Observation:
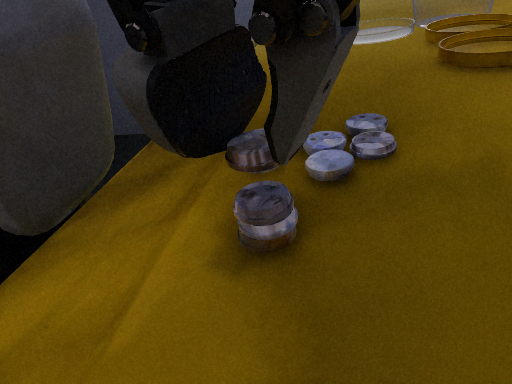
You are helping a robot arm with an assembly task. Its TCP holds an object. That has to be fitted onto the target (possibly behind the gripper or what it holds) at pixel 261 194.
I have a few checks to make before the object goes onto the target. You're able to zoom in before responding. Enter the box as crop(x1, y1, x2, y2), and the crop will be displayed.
crop(190, 110, 320, 240)
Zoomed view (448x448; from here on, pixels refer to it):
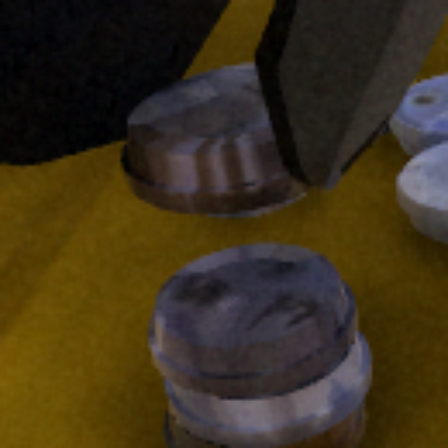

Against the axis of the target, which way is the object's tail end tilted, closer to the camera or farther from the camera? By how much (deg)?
farther, 1°

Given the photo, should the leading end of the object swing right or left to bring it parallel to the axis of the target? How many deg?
left, 1°

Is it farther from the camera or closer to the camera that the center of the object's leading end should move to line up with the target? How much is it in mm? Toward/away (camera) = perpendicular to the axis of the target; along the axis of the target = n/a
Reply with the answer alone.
farther, 5.0 mm
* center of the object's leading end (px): [241, 159]
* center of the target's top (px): [245, 291]
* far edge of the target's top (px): [237, 245]
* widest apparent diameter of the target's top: 191 px
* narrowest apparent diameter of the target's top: 100 px
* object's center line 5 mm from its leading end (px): [233, 118]
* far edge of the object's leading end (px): [232, 113]
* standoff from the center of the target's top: 20.0 mm
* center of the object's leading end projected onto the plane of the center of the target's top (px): [269, 309]
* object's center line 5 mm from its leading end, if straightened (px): [234, 118]
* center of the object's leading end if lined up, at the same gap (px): [217, 144]
